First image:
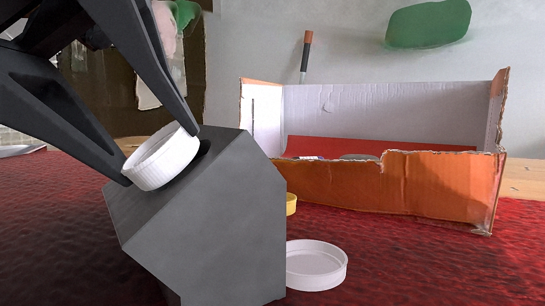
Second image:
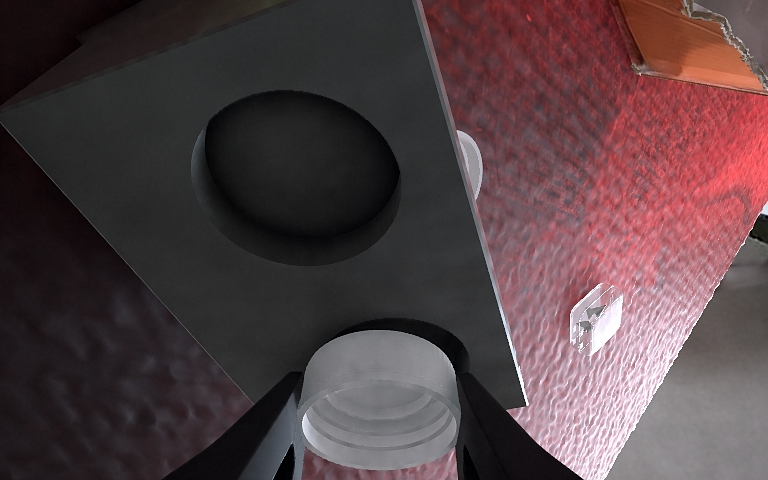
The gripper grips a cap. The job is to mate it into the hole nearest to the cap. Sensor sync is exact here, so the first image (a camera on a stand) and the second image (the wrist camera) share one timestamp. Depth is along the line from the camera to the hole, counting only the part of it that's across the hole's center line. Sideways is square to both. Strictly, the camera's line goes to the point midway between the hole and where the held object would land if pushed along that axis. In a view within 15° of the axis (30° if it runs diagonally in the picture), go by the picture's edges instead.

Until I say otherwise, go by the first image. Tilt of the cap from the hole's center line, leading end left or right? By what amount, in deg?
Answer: 0°
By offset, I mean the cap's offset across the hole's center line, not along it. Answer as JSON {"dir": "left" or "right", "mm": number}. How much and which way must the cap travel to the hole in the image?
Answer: {"dir": "right", "mm": 3.0}
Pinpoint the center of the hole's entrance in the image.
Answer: [180, 164]
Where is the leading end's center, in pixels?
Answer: [172, 165]
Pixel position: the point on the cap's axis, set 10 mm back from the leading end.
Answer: [157, 150]
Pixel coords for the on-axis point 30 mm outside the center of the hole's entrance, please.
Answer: [133, 114]
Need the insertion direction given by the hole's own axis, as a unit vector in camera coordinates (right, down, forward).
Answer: [0.54, 0.72, 0.42]
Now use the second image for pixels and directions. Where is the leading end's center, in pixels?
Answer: [380, 374]
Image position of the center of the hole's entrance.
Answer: [394, 368]
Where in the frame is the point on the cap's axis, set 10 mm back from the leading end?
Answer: [379, 413]
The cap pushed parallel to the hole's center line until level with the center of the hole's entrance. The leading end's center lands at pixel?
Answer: [380, 367]
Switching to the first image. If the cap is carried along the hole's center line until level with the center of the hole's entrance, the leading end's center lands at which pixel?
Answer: [175, 168]
